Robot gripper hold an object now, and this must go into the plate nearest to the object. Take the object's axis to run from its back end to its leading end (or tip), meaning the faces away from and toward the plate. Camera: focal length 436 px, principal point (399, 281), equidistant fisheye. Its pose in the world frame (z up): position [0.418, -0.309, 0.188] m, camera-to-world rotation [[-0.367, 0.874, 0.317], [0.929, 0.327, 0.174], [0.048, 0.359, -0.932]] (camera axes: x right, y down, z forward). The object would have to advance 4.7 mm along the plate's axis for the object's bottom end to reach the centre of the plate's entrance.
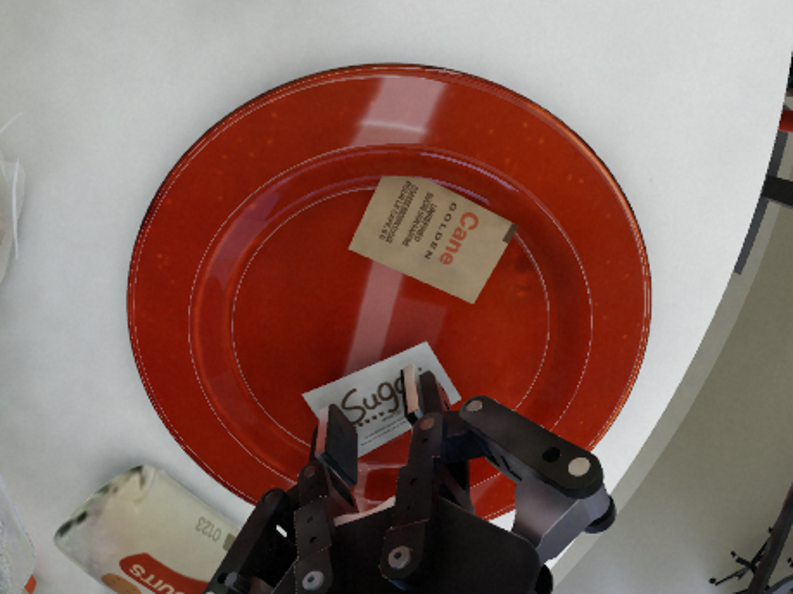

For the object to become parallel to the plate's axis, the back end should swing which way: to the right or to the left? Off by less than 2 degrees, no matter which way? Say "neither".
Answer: right

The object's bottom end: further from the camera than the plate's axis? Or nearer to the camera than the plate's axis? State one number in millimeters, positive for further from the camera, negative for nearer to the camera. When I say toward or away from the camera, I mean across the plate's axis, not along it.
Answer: 15.5

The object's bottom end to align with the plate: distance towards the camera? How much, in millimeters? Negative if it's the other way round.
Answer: 15.5

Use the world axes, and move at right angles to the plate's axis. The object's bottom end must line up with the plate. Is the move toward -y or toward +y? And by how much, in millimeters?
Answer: 5.7 mm -y

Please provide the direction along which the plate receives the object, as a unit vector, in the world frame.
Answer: [0.00, 0.00, -1.00]

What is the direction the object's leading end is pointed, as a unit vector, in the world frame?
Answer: [0.10, 0.12, -0.99]

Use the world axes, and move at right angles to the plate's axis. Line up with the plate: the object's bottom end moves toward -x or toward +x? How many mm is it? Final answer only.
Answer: 14.4 mm -x

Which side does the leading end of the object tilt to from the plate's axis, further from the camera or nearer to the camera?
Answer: further

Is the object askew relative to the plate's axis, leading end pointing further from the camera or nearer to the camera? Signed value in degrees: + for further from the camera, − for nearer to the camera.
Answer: 8
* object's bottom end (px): (382, 402)
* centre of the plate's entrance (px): (381, 368)
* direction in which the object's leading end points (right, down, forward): [0.03, -0.23, 0.97]
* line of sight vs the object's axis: 29 degrees
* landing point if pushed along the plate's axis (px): (381, 396)
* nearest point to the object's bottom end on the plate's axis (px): (381, 374)
